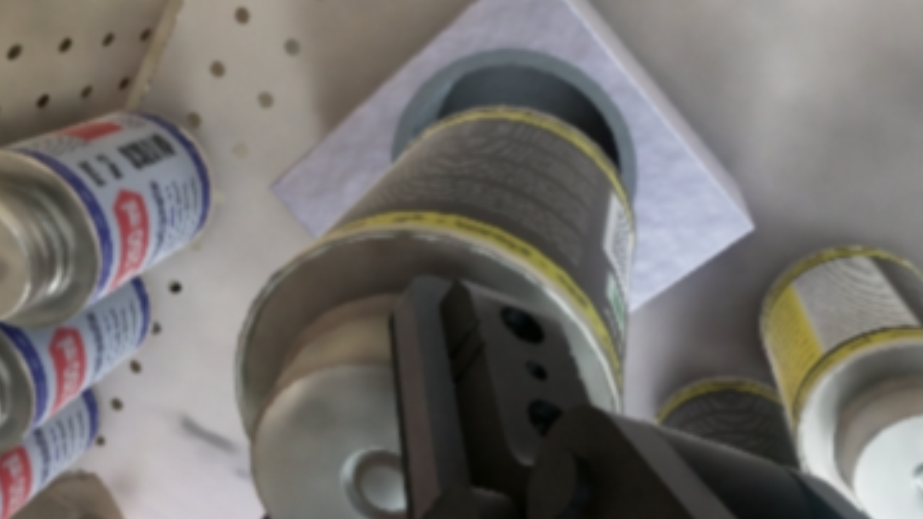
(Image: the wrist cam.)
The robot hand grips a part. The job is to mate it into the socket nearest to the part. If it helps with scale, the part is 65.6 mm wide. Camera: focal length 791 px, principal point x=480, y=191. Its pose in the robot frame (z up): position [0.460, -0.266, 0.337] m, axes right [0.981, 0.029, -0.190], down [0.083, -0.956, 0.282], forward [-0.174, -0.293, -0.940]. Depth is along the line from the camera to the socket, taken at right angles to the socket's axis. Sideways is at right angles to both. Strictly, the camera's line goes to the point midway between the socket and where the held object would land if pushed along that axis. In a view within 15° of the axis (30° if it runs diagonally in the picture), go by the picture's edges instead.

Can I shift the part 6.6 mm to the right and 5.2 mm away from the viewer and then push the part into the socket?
Not yet. That move goes the wrong way. Swing the part's tail end 3 degrees toward the viewer, pivoting on its leading end. Shift the part 6.6 mm to the left and 5.2 mm away from the viewer. Then slide it straight in.
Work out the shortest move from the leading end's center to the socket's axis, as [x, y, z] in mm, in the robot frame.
[-8.2, -1.9, 0.0]
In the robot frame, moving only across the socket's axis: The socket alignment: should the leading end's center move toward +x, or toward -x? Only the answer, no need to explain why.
-x
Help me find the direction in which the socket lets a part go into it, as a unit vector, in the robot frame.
[0.00, 0.00, -1.00]
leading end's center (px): x=505, y=230
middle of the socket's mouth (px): x=510, y=174
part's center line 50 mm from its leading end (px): x=461, y=326
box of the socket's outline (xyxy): [406, 65, 620, 275]
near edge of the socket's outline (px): x=562, y=77
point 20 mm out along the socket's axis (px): x=500, y=191
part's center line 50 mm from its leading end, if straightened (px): x=465, y=314
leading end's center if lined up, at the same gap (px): x=474, y=234
